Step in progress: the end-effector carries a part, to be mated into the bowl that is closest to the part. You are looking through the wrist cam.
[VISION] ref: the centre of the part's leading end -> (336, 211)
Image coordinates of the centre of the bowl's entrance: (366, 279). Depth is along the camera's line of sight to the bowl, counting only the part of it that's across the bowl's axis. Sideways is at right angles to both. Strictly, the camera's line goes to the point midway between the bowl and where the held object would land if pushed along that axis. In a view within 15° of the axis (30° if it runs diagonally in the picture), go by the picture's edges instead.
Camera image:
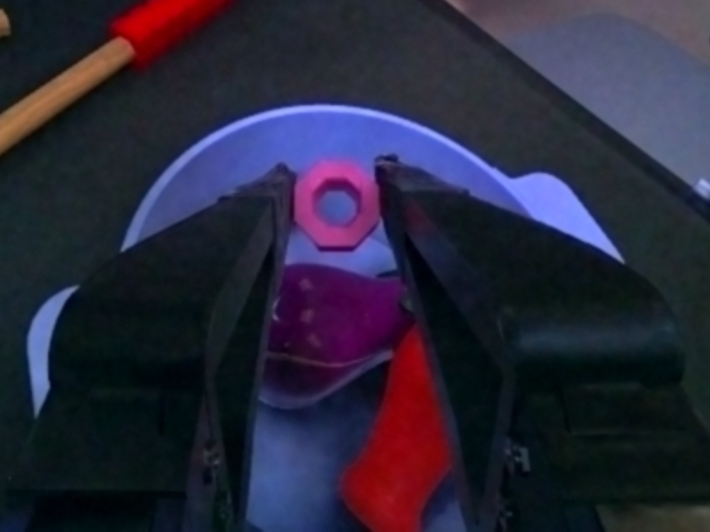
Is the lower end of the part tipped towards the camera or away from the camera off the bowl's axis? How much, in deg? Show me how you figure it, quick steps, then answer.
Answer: If it were straight, the part would be seen about 37° from end-on
It's seen about 9° from end-on
Its upper end leans 37 - 9 = 28° towards the camera, so its lower end points away from the camera
Final answer: 28° away
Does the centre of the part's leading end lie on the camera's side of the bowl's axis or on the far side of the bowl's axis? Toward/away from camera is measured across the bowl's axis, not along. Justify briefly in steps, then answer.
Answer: Lower end at (336, 211), bowl at (366, 279)
Gap along the axis ≈ 8.0 mm
Pushed straight in, it lands at (328, 228)
Its miss has a component of 27.5 px away from the camera
Scale that way ≈ 3.29 px/mm
Offset = 27.5 / 3.29 = 8.4 mm
Final answer: Far side
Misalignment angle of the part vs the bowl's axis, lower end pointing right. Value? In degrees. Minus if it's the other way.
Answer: 1
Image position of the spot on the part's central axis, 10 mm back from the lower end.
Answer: (336, 205)
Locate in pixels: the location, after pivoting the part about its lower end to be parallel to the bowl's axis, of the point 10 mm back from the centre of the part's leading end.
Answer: (346, 188)
